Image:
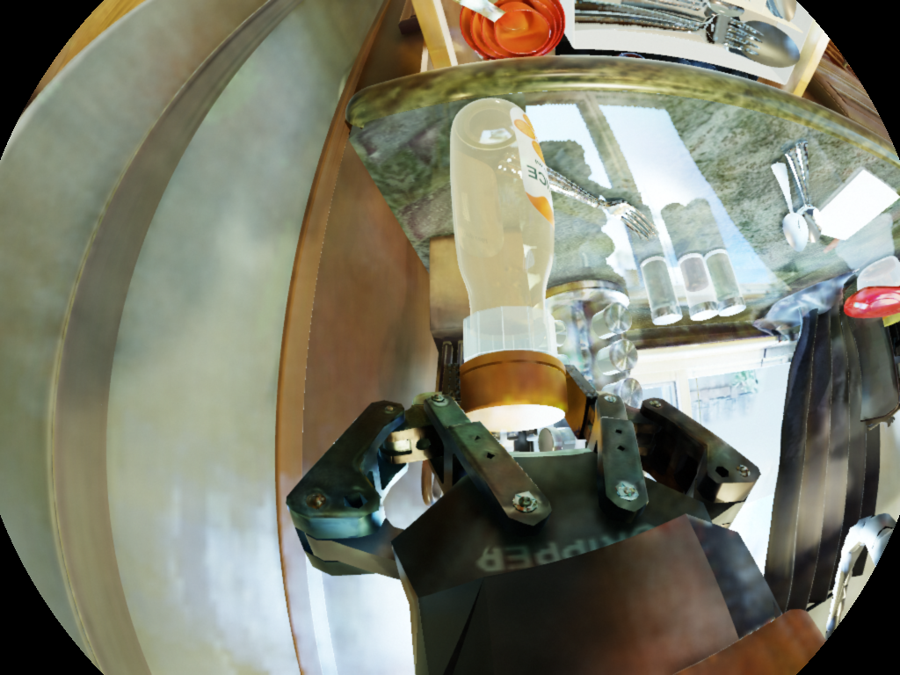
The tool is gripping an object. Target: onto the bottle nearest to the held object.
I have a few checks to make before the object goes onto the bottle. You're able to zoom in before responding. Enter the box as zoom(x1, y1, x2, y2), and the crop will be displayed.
zoom(410, 300, 590, 480)
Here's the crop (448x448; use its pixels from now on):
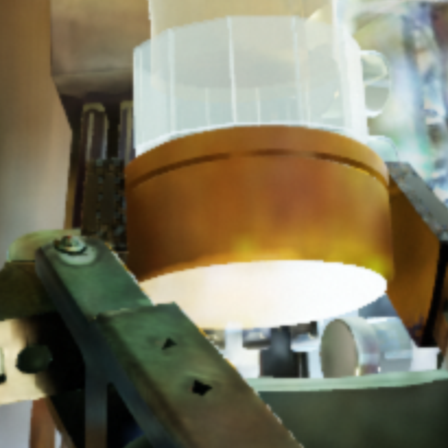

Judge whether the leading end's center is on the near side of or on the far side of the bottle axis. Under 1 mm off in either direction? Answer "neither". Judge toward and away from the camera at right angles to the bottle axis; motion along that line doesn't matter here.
near side

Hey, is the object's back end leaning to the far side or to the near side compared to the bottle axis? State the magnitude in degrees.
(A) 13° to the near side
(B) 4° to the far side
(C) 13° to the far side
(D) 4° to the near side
A

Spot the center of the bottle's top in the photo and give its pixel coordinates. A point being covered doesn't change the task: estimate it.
(250, 152)

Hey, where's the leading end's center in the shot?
(251, 184)

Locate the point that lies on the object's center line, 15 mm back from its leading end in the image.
(254, 256)

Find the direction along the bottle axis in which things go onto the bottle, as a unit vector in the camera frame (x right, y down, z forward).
[-0.01, -0.96, 0.29]

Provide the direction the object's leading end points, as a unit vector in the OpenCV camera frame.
[0.03, -0.87, 0.49]

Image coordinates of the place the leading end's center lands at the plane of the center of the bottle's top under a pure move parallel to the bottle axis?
(249, 149)
